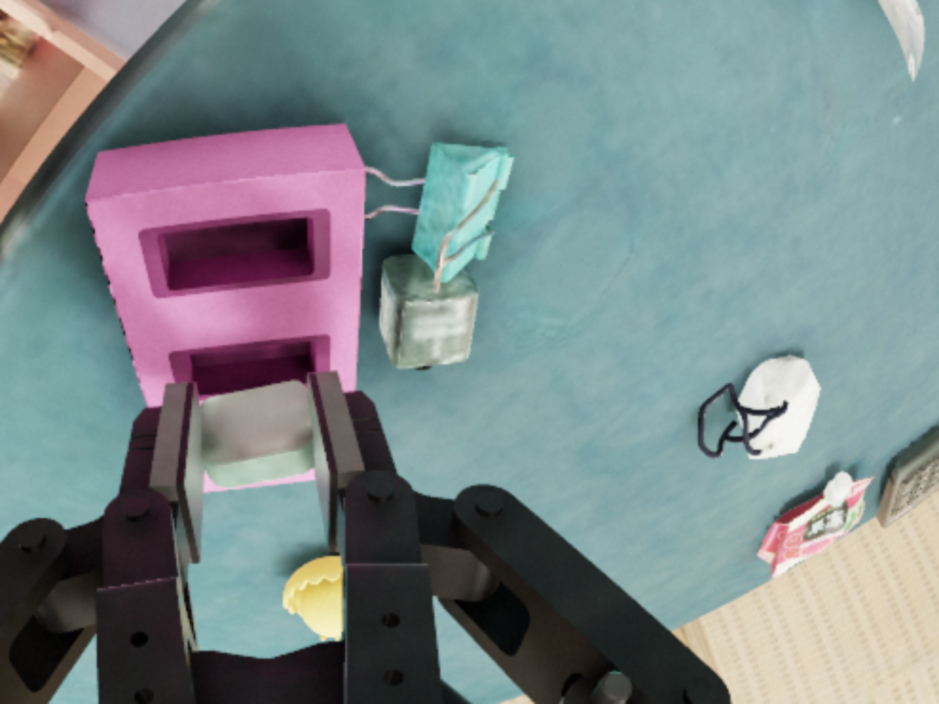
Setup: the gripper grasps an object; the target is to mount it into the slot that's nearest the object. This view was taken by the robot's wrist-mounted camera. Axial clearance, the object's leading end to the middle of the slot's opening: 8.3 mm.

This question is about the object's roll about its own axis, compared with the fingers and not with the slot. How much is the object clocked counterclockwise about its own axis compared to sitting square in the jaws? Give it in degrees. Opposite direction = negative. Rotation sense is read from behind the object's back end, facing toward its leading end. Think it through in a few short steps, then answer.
Across its leading end, its midline runs from (204, 411) to (305, 391)
Square in the fingers, that would run from (203, 406) to (306, 397)
So it's rolled about 9° counterclockwise
Answer: +9

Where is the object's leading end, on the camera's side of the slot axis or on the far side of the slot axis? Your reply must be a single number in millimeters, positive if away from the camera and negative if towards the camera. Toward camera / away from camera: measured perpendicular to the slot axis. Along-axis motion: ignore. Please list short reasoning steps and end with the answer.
Leading end at (254, 401), slot at (251, 369)
Gap along the axis ≈ 8.3 mm
Pushed straight in, it lands at (252, 377)
Its miss has a component of 8.0 px away from the camera
Scale that way ≈ 2.67 px/mm
Offset = 8.0 / 2.67 = 3.0 mm
Answer: +3.0

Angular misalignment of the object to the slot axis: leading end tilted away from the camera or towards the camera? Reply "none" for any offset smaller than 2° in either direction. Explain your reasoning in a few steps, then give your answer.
If it were straight, the object would be seen about 50° from end-on
It's seen about 47° from end-on
Its back end leans 50 - 47 = 3° towards the camera, so its leading end points away from the camera
Answer: away

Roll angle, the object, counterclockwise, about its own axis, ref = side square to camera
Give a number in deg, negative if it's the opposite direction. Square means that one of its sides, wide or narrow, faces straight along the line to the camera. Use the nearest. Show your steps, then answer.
Across its leading end, its midline runs from (204, 411) to (305, 391)
Square to the camera, that would run from (203, 406) to (306, 397)
So it's rolled about 9° counterclockwise
Answer: +9

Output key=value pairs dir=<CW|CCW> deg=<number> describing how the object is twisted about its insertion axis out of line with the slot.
dir=CCW deg=8

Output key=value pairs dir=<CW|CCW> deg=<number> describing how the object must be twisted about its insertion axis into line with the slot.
dir=CW deg=8

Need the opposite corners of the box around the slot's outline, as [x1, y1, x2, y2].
[182, 340, 316, 396]

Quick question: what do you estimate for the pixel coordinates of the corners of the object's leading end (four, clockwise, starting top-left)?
(199, 399), (302, 378), (309, 404), (210, 423)
